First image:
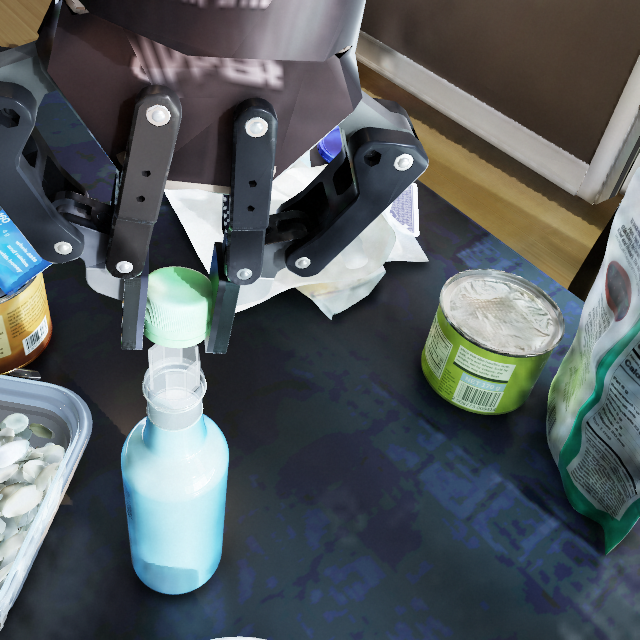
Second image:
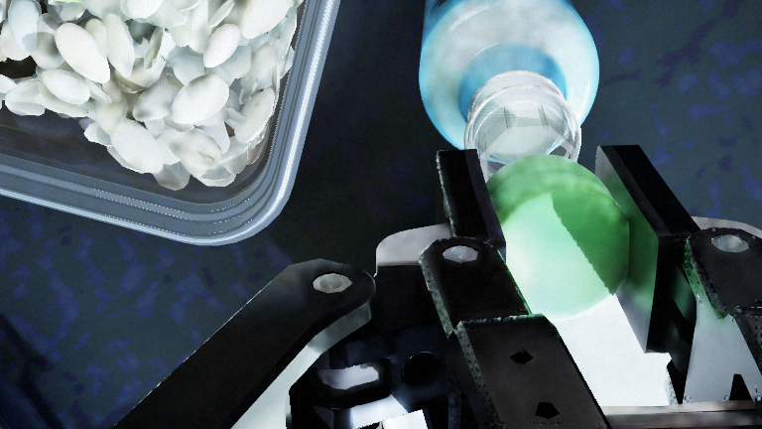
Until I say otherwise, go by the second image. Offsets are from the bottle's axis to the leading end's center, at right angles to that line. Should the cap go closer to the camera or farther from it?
Closer
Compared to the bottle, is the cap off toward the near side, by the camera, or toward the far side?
Toward the far side, 2.0 mm.
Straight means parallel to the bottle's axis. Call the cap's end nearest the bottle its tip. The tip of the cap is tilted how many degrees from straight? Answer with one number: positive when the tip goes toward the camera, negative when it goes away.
-4.1°
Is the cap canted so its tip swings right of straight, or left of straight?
Left
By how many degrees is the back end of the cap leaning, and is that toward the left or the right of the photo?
6.6°, toward the right.
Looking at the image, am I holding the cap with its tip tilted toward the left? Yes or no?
Yes
